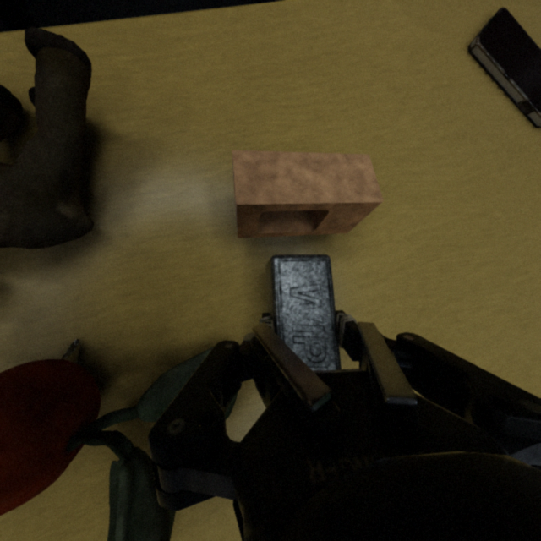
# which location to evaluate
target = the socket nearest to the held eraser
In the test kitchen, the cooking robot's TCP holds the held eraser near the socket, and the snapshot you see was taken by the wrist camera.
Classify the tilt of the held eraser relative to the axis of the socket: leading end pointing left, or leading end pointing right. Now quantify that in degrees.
5° right
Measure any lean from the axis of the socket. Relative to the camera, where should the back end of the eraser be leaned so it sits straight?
Toward the camera
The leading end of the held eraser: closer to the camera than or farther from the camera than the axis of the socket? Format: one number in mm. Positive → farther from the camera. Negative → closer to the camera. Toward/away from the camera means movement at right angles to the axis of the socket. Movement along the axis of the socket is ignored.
21.0
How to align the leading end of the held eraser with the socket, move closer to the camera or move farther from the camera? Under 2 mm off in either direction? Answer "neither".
Closer
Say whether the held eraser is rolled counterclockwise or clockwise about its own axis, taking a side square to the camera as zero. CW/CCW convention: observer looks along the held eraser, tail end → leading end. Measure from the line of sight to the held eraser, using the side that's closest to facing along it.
Clockwise
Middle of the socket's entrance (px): (291, 222)
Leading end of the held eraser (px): (296, 257)
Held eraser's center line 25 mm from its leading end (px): (298, 286)
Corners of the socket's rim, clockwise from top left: (260, 211), (330, 209), (314, 231), (256, 233)
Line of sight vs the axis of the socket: 62°
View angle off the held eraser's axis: 78°
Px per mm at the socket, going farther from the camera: 0.6
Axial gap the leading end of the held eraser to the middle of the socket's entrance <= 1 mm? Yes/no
No
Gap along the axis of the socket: 22.9 mm
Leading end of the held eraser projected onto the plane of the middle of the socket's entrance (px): (292, 233)
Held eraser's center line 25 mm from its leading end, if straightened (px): (300, 286)
